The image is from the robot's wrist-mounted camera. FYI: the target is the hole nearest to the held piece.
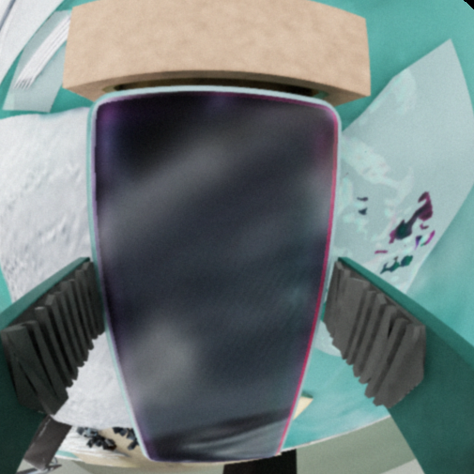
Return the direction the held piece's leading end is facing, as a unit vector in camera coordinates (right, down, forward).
[0.02, -0.93, -0.36]
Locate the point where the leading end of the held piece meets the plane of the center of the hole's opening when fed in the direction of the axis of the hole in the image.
[218, 63]
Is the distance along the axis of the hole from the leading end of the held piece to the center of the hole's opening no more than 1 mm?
No
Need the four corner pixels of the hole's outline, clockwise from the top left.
[110, 86], [322, 91], [309, 98], [121, 94]
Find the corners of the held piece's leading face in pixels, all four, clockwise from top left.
[97, 92], [334, 101], [320, 108], [107, 101]
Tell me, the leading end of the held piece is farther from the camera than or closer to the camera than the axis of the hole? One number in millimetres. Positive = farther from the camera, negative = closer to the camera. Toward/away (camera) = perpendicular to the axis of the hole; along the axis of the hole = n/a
-21.3
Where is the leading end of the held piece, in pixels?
[217, 89]
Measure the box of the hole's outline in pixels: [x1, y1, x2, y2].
[110, 86, 322, 98]
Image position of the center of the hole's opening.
[217, 83]
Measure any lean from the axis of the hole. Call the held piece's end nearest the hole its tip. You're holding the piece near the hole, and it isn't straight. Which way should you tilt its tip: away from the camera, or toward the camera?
toward
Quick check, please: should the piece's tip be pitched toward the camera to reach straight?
Yes
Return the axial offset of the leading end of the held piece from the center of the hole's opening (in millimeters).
9.0
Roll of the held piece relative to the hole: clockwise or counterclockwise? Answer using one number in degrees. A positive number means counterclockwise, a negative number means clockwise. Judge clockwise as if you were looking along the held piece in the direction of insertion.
-1
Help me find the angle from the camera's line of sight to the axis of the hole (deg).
72
